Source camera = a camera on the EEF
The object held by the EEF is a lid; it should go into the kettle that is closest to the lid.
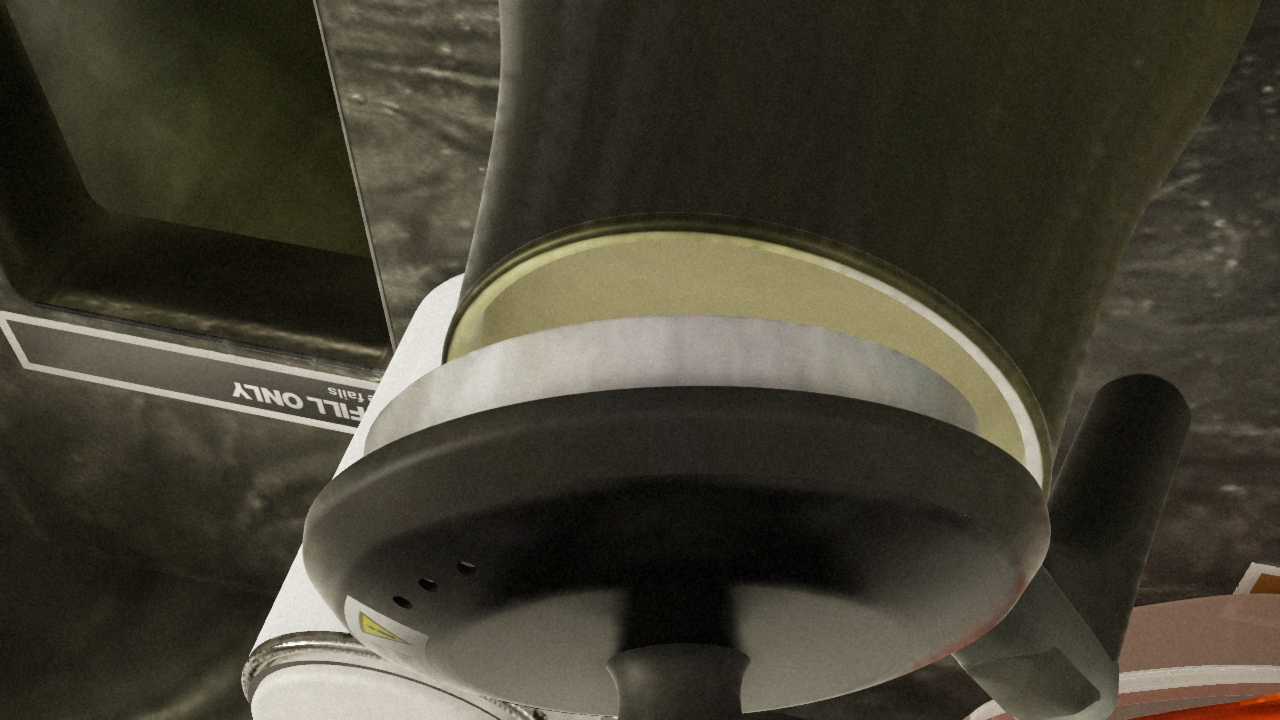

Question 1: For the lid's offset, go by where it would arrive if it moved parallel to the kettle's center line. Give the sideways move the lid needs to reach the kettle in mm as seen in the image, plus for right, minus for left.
+6.5 mm

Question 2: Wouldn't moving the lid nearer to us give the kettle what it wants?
No

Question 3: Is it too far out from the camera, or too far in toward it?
Too far in toward the camera, 18.1 mm.

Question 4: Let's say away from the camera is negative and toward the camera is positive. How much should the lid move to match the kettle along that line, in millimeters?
-18.1 mm

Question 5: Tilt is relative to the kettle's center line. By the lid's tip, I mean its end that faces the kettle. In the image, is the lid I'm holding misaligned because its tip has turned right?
No

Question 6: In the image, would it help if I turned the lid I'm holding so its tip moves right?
Yes

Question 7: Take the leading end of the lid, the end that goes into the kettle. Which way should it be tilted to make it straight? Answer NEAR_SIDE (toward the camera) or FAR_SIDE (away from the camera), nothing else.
FAR_SIDE

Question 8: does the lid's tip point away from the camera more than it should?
no
